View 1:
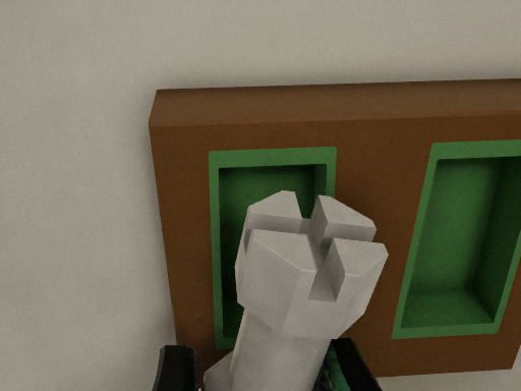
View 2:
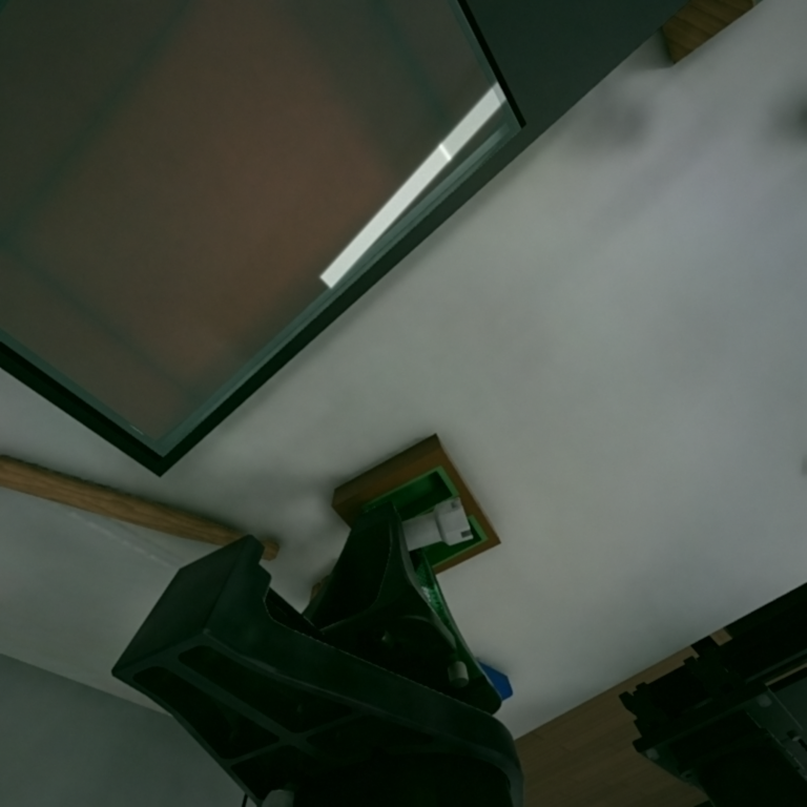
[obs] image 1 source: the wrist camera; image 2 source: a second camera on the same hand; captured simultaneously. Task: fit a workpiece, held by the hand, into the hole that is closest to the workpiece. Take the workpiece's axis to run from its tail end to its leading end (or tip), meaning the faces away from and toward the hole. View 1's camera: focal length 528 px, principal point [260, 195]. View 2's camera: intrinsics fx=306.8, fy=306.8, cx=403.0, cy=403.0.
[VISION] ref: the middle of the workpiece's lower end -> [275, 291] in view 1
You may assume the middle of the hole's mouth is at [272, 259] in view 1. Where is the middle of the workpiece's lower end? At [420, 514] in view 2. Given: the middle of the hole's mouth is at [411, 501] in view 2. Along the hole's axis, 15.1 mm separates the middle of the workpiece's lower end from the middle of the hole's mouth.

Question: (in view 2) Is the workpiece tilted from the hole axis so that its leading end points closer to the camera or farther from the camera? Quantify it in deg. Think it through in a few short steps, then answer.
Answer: Leading end at [420, 514]
20 mm back along its center line: [426, 544]
If it were straight, that would be at [426, 543]
The difference has a component of 0.7 px farther from the camera
At about 1.54 px/mm, that's 0.7 / 1.54 = 0.5 mm
Its tail end leans asin(0.5 / 20) = 1° that way, so its leading end points closer to the camera
Answer: 1 deg closer

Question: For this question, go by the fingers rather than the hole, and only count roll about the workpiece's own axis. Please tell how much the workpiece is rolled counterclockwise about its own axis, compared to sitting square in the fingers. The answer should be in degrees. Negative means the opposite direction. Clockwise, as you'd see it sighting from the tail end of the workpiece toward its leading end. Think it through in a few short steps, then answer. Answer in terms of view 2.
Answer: Across its leading end, its midline runs from [381, 527] to [460, 502]
Square in the fingers, that would run from [384, 531] to [457, 497]
So it's rolled about 10° clockwise
Answer: -10

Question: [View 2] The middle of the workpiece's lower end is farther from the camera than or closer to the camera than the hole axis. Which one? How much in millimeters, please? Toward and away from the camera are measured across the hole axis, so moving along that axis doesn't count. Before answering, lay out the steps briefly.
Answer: View 2: leading end at [420, 514], hole at [411, 501]
View 1: leading end at [275, 291], hole at [272, 259]
Let g be the gap along the axis, d the offset away from view 2's camera, and s the offset to the right in view 2
s ≈ 4.1 mm
In view 2 it looks 7.8 mm out along the axis: 0.64 g + 0.77 d - 0.01 s = 7.8
In view 1 it looks -0.1 mm across the axis (right is positive): 0.88 d + 0.47 s = -0.1
Solving: g = 15.0 mm, d = -2.3 mm
Answer: 2.3 mm closer

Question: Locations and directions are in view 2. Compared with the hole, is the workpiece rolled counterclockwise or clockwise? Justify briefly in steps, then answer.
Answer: Across its leading end, its midline runs from [381, 527] to [460, 502]
Matched to the hole, that would run from [385, 532] to [457, 496]
So it's rolled about 12° clockwise
Answer: Clockwise

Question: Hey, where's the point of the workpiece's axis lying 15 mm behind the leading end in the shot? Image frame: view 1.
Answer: [286, 354]

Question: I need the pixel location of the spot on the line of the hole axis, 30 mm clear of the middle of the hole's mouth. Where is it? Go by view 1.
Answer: [288, 373]

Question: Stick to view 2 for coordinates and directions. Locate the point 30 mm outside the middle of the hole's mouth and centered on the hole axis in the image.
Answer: [417, 540]

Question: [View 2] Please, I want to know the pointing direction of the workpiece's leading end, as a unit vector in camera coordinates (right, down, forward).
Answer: [-0.09, -0.39, 0.92]

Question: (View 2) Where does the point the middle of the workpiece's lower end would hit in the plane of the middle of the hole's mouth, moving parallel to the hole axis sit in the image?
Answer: [417, 496]

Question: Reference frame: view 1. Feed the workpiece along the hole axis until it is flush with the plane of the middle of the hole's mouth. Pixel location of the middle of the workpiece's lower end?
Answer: [269, 242]
